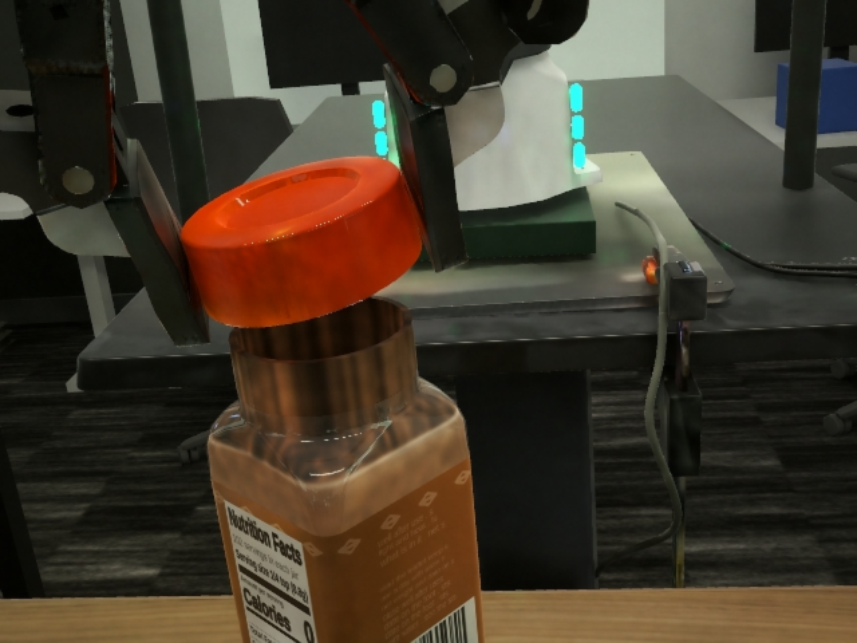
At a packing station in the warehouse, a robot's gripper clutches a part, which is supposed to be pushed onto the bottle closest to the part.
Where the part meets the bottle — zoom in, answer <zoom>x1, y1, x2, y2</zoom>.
<zoom>100, 120, 450, 470</zoom>
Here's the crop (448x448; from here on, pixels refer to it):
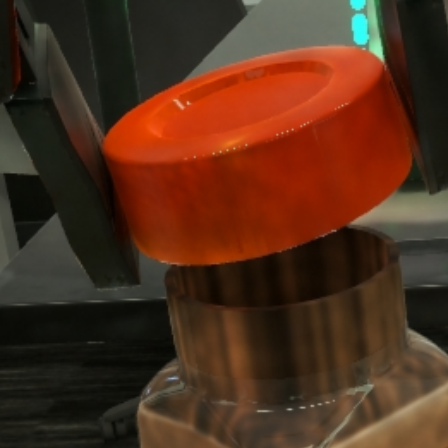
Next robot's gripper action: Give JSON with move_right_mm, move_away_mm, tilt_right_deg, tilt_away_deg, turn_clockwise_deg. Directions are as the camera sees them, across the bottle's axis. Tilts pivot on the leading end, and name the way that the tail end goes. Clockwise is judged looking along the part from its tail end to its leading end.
{"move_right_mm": 0.0, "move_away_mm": 0.0, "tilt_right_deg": 10, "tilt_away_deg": 3, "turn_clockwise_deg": 0}
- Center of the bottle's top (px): [282, 262]
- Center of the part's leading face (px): [273, 194]
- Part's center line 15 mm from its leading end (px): [244, 105]
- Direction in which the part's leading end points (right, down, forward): [0.25, 0.87, 0.43]
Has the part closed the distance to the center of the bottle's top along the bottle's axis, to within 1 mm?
No
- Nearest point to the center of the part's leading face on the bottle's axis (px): [273, 194]
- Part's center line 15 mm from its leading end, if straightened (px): [261, 100]
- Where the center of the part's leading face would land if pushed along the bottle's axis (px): [282, 262]
